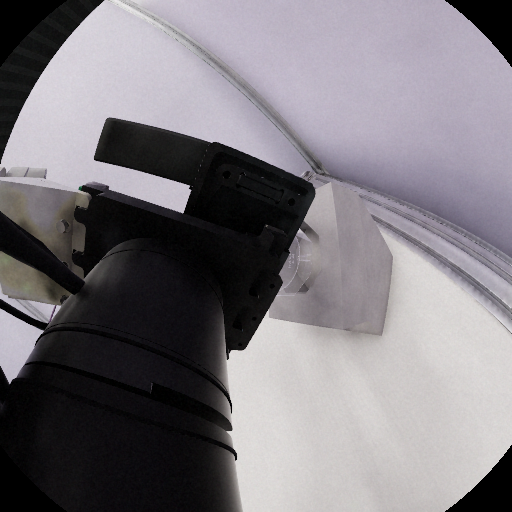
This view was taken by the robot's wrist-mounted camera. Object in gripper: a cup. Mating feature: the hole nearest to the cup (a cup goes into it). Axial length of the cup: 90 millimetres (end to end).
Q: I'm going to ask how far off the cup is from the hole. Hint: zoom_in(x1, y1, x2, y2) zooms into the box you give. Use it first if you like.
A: zoom_in(230, 190, 370, 330)
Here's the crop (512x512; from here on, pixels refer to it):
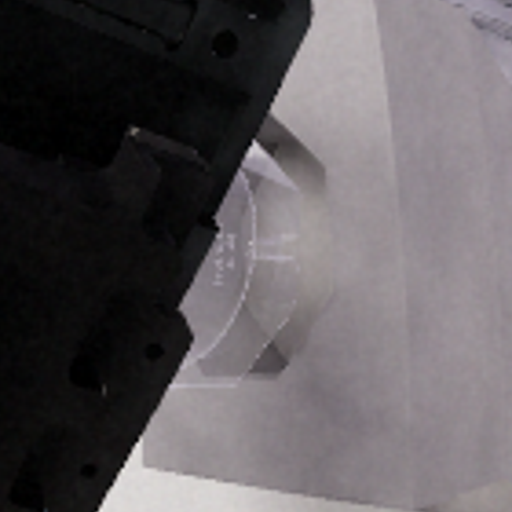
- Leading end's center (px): (210, 262)
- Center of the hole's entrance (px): (233, 245)
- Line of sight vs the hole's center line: 50°
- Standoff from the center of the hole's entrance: 14.5 mm
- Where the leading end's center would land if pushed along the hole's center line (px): (254, 263)

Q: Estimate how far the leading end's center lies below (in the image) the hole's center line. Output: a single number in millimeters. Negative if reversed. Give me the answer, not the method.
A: 4.5

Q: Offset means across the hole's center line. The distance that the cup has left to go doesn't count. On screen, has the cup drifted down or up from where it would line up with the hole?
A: Down

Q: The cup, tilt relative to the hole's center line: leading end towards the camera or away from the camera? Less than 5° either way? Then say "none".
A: none

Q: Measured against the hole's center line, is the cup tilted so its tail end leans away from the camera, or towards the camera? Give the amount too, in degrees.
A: 0°

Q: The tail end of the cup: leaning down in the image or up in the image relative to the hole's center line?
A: Up

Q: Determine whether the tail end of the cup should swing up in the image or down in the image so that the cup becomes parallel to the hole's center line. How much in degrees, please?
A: 9° down

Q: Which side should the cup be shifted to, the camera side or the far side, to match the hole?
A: The far side, 8.5 mm.

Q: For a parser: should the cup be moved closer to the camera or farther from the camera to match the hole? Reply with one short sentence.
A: It should be moved farther from the camera.
